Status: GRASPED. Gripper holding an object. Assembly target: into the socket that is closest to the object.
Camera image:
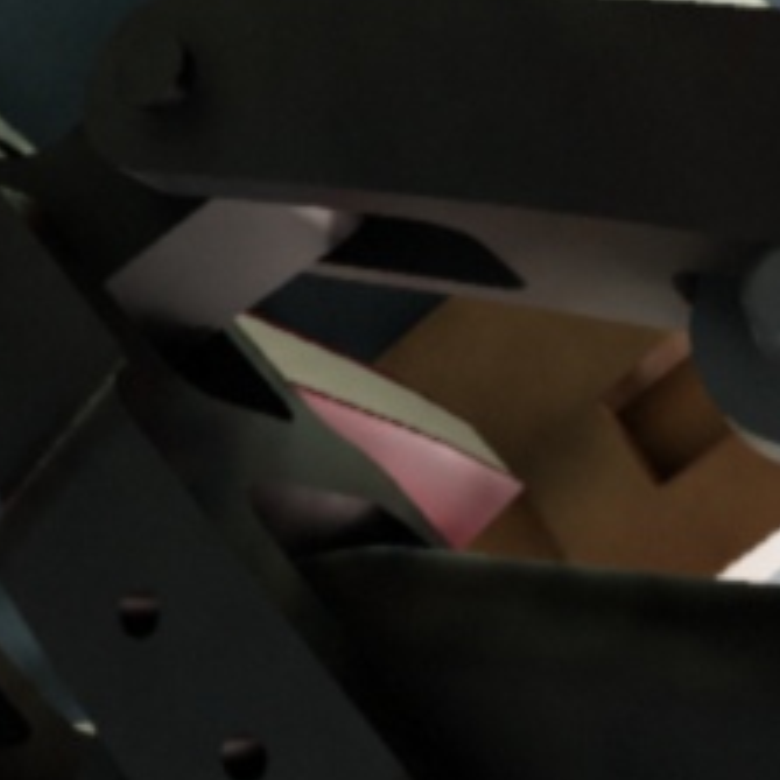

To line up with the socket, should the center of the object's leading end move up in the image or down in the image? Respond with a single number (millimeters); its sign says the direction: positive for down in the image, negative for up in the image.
8
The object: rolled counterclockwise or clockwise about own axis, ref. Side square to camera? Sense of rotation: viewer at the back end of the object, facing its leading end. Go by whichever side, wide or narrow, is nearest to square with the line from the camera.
Clockwise
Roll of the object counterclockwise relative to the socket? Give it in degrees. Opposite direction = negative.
8
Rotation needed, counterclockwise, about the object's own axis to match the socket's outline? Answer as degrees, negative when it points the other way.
-8
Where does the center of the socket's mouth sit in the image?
[467, 567]
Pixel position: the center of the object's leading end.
[436, 512]
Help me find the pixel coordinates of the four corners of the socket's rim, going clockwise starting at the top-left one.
[376, 572], [510, 466], [568, 560], [424, 666]
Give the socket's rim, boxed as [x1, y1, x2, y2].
[376, 466, 568, 666]
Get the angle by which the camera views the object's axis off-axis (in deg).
31 deg
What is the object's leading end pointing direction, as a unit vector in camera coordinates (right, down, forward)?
[0.55, 0.23, 0.80]
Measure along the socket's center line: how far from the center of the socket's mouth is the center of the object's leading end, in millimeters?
20 mm
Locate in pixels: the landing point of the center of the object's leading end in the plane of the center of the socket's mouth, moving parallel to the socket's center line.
[484, 534]
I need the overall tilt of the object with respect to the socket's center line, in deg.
2 deg
